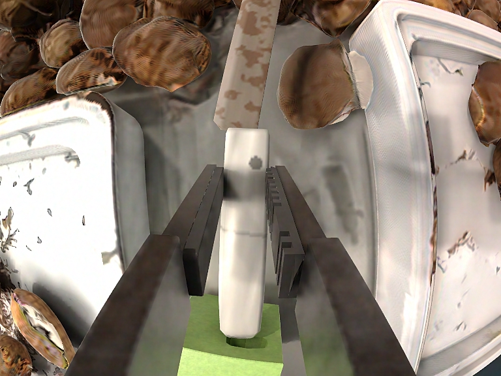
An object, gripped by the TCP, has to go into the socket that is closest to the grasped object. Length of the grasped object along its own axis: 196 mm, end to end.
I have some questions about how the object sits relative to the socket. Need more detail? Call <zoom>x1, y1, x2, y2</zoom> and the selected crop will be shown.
<zoom>130, 190, 310, 370</zoom>
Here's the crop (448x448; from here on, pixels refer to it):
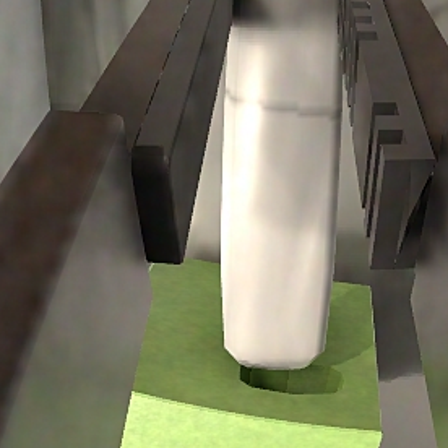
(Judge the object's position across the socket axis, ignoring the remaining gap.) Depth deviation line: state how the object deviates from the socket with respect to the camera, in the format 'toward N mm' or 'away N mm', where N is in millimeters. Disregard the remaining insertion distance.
away 1.9 mm
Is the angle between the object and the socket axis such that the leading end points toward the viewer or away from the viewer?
away
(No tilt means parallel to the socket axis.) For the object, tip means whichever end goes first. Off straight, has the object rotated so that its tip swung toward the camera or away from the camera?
Away from the camera
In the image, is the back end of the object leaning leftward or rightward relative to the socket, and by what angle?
Leftward, 4°
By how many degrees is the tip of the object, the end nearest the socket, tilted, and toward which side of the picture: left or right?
4° to the right
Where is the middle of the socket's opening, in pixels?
[291, 377]
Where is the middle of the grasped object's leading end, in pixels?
[273, 363]
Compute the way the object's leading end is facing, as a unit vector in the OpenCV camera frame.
[-0.05, 0.98, 0.17]
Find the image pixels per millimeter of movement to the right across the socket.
5.1
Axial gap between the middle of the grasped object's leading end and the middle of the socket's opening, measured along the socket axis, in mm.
1.4 mm
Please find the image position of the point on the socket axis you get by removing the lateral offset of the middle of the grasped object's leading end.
[292, 371]
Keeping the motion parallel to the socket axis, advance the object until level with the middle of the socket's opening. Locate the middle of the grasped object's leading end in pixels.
[272, 368]
